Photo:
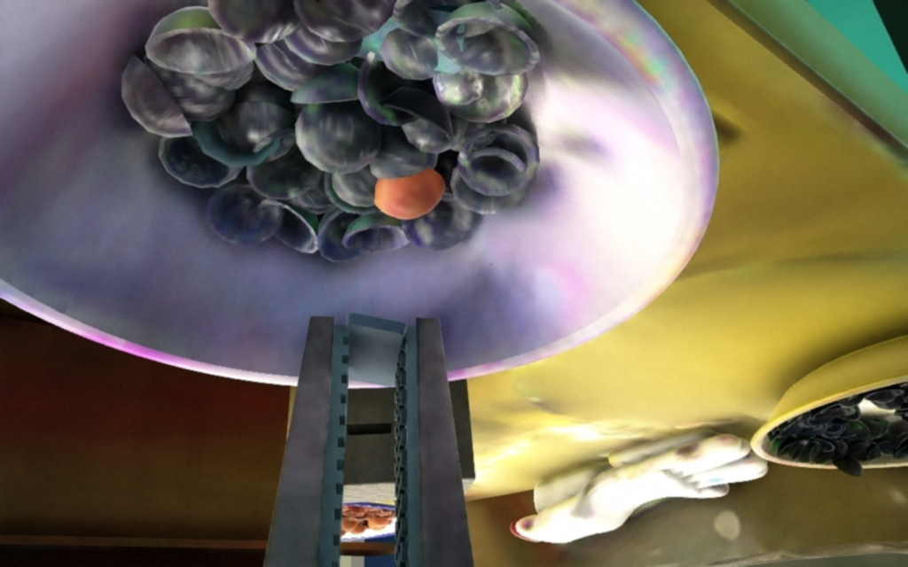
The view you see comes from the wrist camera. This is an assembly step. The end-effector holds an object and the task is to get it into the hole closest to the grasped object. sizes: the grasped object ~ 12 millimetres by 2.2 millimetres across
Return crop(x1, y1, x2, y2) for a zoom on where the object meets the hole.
crop(270, 270, 470, 470)
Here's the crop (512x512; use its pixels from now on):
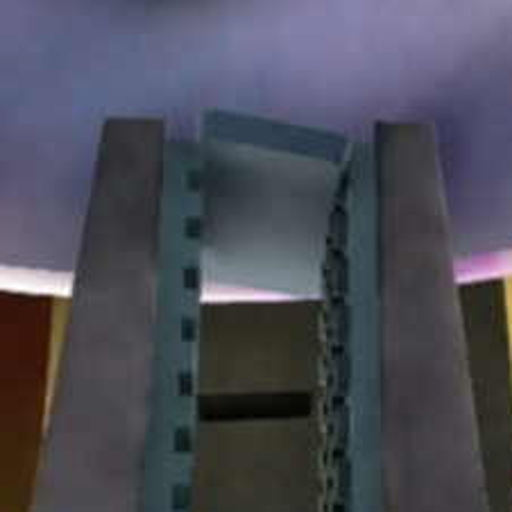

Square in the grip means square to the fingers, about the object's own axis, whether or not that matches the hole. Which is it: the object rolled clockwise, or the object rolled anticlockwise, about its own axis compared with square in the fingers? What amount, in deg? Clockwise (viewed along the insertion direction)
10° clockwise

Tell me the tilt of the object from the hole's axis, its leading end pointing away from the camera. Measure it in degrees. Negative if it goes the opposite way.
+1

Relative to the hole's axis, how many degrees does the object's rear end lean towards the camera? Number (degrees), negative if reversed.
+1

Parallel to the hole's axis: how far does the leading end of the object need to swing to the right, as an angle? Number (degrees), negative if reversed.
+1

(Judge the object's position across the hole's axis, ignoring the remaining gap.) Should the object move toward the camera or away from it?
toward

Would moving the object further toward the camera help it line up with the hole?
Yes

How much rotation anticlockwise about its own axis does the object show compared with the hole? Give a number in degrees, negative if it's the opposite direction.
-13

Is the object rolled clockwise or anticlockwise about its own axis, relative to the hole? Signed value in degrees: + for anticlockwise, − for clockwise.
-13
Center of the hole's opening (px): (255, 406)
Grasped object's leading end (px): (258, 279)
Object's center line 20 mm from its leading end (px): (266, 202)
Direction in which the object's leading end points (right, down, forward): [-0.14, 0.45, 0.88]
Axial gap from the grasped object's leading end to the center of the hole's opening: 31.9 mm
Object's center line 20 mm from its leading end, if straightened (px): (260, 198)
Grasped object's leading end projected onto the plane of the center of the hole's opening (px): (256, 377)
